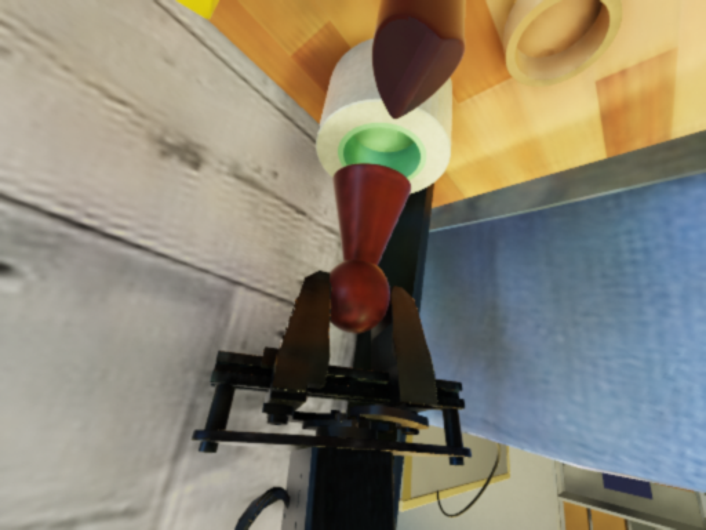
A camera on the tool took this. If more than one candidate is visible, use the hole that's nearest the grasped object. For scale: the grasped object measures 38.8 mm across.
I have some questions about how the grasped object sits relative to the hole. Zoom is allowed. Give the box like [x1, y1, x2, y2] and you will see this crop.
[240, 10, 600, 370]
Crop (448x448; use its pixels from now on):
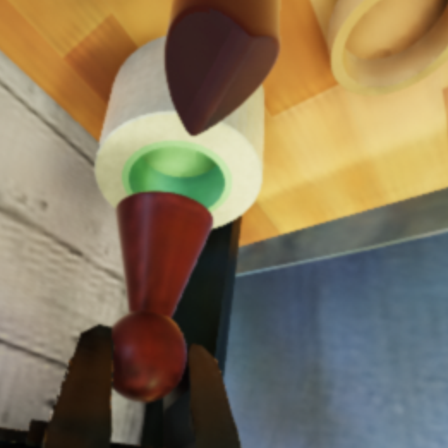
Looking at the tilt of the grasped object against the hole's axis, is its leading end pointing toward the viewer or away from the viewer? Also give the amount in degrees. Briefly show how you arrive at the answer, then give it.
If it were straight, the grasped object would be seen about 53° from end-on
It's seen about 63° from end-on
Its tail end leans 63 - 53 = 10° away from the viewer, so its leading end points toward the viewer
Final answer: Toward, 10°
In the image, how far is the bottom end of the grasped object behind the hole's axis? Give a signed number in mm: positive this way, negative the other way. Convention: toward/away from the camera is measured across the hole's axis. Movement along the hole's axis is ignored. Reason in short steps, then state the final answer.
Leading end at (164, 216), hole at (176, 184)
Gap along the axis ≈ 21.2 mm
Pushed straight in, it lands at (170, 175)
Its miss has a component of 8.6 px toward the viewer
Scale that way ≈ 1.69 px/mm
Offset = 8.6 / 1.69 = 5.1 mm
Final answer: -5.1
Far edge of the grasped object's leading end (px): (161, 237)
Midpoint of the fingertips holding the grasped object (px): (140, 347)
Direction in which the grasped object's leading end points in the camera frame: [0.14, -0.97, 0.22]
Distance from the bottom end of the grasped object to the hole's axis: 5.9 mm
